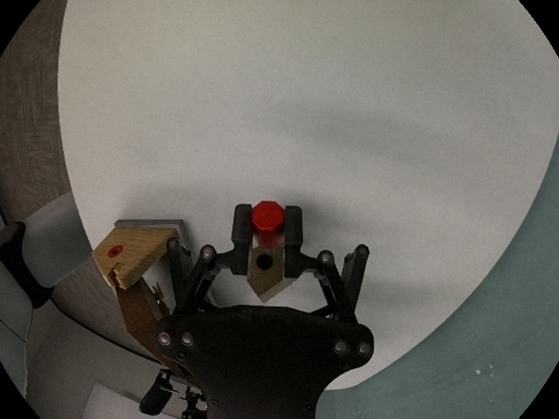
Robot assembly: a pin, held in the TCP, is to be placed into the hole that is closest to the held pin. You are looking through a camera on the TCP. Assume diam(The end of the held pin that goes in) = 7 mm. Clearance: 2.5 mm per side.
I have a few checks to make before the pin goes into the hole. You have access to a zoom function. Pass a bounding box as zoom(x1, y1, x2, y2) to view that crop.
zoom(220, 200, 320, 300)
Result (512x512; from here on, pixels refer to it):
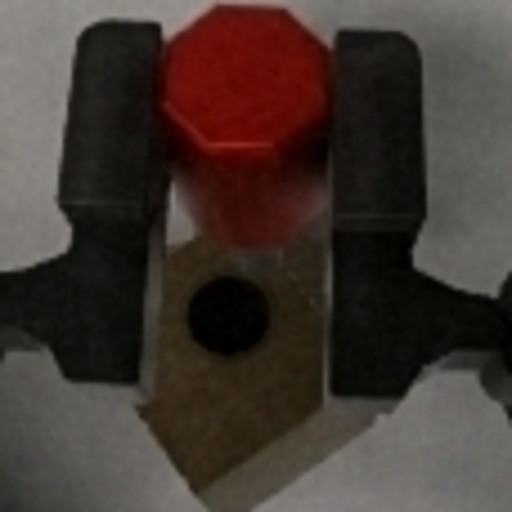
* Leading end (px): (255, 254)
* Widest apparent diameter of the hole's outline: 84 px
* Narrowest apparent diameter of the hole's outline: 77 px
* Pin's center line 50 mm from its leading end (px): (247, 96)
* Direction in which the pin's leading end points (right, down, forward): [-0.02, 0.46, 0.89]
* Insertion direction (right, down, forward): [0.07, 0.55, 0.83]
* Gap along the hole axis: 12.0 mm
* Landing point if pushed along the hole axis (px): (265, 286)
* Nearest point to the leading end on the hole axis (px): (216, 284)

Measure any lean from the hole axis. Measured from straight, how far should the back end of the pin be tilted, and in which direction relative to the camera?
7.6°, away from the camera

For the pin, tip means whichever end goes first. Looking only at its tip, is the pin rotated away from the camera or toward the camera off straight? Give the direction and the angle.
Away from the camera, 7.6°

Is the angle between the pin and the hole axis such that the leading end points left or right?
Left
